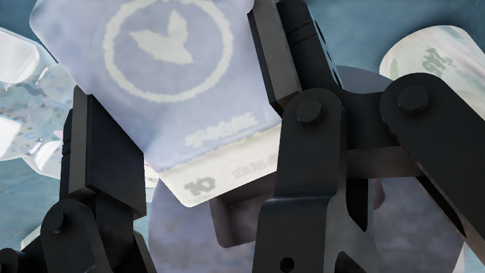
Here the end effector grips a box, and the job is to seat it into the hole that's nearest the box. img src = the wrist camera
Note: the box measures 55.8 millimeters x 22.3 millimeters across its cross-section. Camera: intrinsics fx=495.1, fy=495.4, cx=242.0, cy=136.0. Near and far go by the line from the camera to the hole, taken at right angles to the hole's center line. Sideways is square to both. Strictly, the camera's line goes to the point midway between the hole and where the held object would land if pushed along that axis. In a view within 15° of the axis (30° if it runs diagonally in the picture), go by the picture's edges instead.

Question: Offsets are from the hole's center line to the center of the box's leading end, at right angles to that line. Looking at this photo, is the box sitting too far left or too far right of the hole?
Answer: It's sitting too far left.
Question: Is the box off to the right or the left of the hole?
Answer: It's off to the left.
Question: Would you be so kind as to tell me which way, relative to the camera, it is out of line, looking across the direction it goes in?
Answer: Away from the camera
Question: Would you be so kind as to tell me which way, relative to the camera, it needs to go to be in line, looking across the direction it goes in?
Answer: Toward the camera
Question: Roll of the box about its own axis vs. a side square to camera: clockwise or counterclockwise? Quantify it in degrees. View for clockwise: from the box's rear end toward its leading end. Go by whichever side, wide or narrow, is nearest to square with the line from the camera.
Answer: Clockwise, 20.7°
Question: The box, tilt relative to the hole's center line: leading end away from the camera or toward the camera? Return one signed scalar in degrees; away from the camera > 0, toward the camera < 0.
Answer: -20.2
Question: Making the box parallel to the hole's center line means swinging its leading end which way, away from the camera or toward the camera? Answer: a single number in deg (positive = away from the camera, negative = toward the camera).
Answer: 20.2
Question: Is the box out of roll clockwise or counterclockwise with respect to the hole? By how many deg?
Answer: Counterclockwise, 0.7°
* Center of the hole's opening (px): (290, 193)
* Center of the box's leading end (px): (256, 162)
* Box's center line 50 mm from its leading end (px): (170, 36)
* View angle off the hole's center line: 29.8°
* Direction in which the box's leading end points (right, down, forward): [0.48, 0.70, 0.52]
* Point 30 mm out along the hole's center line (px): (260, 152)
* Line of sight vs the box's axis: 55.2°
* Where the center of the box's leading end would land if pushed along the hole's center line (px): (273, 185)
